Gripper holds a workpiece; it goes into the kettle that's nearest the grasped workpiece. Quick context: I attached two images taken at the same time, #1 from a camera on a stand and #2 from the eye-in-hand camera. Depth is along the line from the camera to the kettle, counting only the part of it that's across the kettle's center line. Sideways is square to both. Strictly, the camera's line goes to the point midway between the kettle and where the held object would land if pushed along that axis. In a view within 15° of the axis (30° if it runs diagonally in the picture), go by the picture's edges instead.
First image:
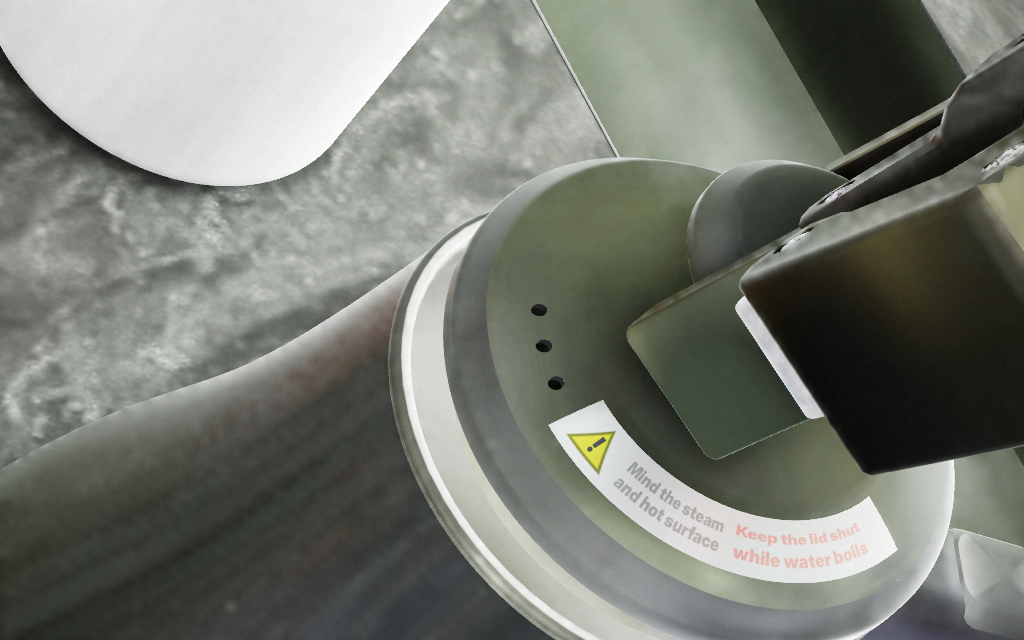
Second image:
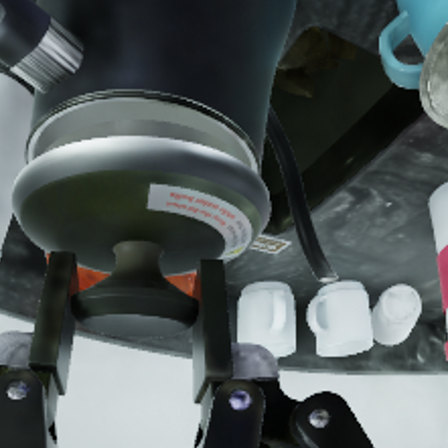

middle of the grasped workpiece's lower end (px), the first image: [666, 438]
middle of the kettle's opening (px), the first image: [636, 431]
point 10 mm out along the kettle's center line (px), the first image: [674, 397]
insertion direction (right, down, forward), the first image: [-0.51, 0.52, 0.69]
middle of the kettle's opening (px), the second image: [140, 180]
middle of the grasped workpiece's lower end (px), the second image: [141, 184]
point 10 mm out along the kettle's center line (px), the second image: [137, 205]
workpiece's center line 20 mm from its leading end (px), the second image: [139, 240]
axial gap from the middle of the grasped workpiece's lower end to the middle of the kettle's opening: 0.0041 m
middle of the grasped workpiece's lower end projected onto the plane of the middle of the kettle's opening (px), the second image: [143, 174]
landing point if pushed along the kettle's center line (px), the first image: [651, 452]

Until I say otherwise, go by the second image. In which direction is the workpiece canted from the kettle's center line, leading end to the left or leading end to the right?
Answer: left

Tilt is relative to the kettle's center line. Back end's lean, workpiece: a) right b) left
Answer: a

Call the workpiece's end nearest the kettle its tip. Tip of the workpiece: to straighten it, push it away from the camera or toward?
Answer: Away

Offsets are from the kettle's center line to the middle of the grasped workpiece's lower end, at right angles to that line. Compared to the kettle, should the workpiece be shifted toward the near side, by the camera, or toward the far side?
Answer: Toward the far side, 3.7 mm.

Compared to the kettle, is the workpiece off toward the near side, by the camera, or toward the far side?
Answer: Toward the near side, 3.7 mm.

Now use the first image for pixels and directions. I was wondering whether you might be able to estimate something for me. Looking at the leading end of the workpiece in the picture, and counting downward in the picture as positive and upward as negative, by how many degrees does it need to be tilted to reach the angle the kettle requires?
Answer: -3.8°

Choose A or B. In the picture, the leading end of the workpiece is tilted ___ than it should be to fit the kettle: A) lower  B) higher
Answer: A

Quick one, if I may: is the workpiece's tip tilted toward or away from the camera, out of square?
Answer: Away

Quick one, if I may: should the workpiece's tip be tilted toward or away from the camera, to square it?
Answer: Toward
